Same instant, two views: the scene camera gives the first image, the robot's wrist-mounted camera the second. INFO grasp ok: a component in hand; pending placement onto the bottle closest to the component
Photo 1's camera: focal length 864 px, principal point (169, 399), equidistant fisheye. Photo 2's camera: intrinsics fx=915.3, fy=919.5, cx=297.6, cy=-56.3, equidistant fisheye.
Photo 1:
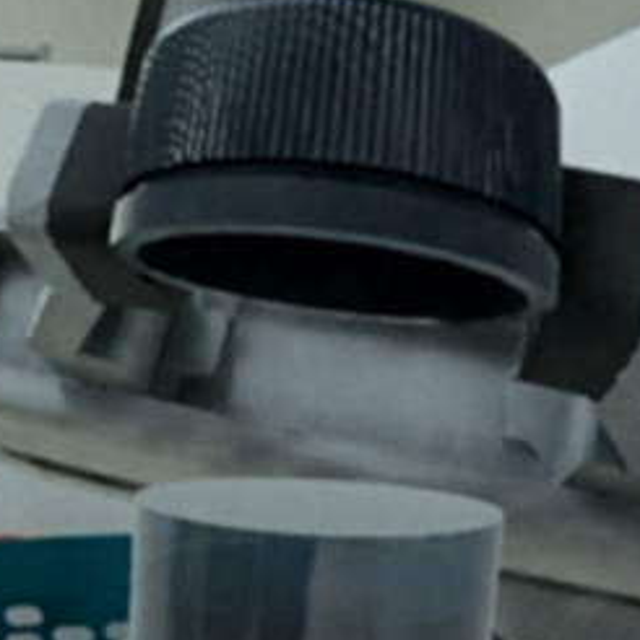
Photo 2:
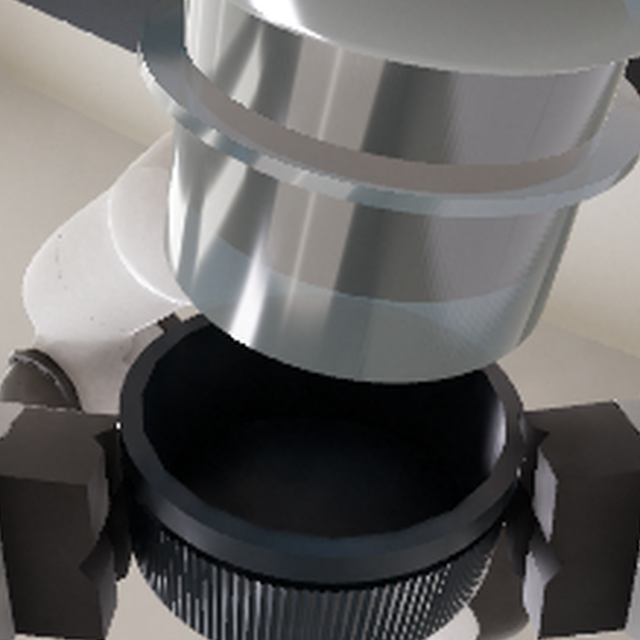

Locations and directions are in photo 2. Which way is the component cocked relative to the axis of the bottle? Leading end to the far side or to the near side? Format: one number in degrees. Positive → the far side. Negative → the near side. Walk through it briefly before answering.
Leading end at (325, 404)
10 mm back along its center line: (316, 475)
If it were straight, that would be at (308, 469)
The difference has a component of 4.0 px to the near side
At about 7.07 px/mm, that's 4.0 / 7.07 = 0.6 mm
Its rear end leans asin(0.6 / 10) = 3° that way, so its leading end points to the far side
=> 3

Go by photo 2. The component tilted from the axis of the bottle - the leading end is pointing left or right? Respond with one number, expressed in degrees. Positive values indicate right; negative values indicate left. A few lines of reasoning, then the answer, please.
Leading end at (325, 404)
10 mm back along its center line: (316, 475)
If it were straight, that would be at (308, 469)
The difference has a component of 9.3 px right
At about 9.87 px/mm, that's 9.3 / 9.87 = 0.9 mm
Its rear end leans asin(0.9 / 10) = 5° that way, so its leading end points left
=> -5

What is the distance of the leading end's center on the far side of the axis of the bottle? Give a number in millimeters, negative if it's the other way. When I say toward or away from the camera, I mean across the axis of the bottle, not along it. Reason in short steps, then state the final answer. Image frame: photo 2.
Photo 2: leading end at (325, 404), bottle at (358, 249)
Photo 1: leading end at (331, 284), bottle at (319, 501)
Let g be the gap along the axis, d the offset away from photo 2's camera, and s the offset to the right in photo 2
s ≈ 0.3 mm
In photo 2 it looks 15.5 mm out along the axis: 0.83 g - 0.56 d = 15.5
In photo 1 it looks 18.9 mm out along the axis: 0.99 g - 0.14 d + 0.01 s = 18.9
Solving: g = 19.2 mm, d = 0.8 mm
=> 0.8
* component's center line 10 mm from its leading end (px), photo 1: (343, 176)
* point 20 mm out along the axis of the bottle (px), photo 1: (328, 276)
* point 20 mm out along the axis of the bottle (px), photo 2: (320, 413)
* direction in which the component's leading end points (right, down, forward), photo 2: [0.07, -0.97, -0.21]
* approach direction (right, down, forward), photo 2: [0.15, -0.95, -0.28]
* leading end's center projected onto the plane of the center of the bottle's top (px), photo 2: (362, 246)
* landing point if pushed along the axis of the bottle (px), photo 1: (322, 502)

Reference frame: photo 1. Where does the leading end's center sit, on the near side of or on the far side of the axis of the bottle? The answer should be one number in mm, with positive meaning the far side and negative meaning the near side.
-0.6

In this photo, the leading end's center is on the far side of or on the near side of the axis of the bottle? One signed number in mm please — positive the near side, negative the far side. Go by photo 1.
0.6
